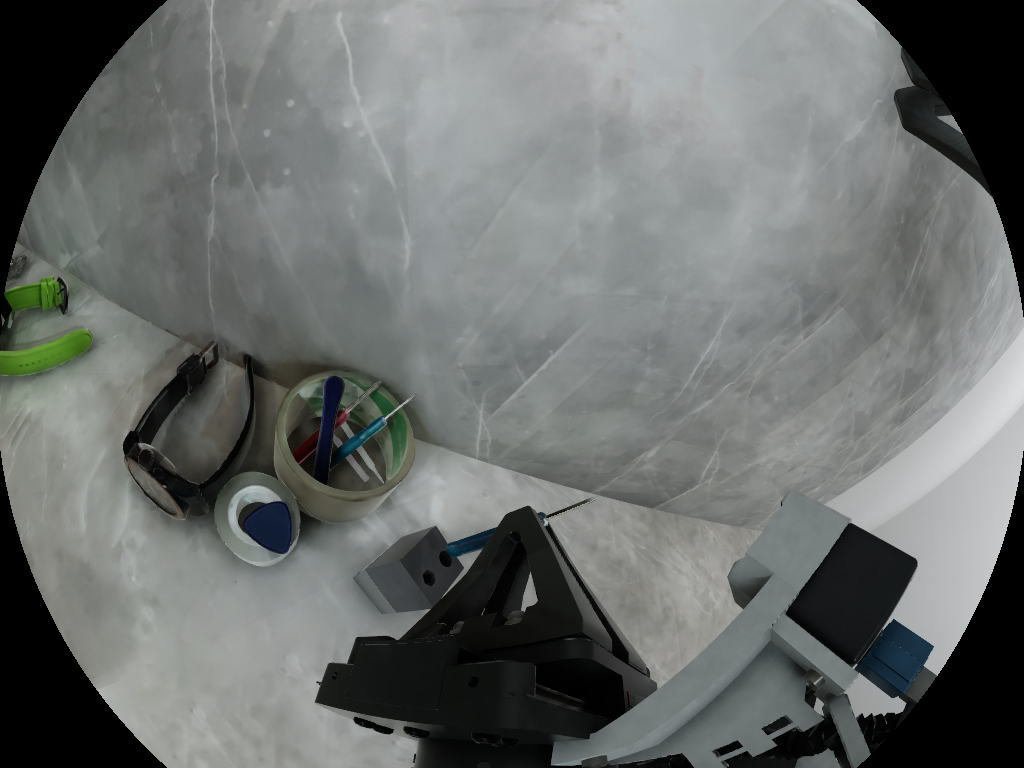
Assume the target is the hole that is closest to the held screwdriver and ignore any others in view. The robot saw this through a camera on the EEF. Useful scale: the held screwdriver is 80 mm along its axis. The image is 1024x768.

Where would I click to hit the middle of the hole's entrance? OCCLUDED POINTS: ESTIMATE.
(445, 559)
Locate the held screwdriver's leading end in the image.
(449, 550)
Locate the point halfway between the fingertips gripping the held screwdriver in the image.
(528, 519)
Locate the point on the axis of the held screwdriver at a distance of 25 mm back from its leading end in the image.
(489, 538)
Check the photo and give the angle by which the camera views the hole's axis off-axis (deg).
48
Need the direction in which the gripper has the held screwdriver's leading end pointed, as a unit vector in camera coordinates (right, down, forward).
[-0.84, 0.46, 0.30]
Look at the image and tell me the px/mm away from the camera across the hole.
1.3
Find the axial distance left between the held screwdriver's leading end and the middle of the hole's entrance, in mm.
7.3
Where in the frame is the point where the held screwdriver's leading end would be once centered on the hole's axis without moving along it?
(455, 556)
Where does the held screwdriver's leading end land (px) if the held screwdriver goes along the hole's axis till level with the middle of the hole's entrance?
(439, 553)
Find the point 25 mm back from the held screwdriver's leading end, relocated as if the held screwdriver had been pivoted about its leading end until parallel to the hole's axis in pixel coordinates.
(488, 539)
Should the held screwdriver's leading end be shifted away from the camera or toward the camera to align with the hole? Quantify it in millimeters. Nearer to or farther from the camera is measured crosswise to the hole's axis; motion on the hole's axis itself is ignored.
3.6 mm away
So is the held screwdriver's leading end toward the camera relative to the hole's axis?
Yes
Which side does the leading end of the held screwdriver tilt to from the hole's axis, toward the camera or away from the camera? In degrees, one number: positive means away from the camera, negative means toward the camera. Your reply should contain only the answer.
-4
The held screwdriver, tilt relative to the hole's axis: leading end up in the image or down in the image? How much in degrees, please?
1 degree down
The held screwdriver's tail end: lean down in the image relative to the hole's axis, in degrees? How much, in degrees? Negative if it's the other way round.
-1
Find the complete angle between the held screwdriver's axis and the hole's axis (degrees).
4
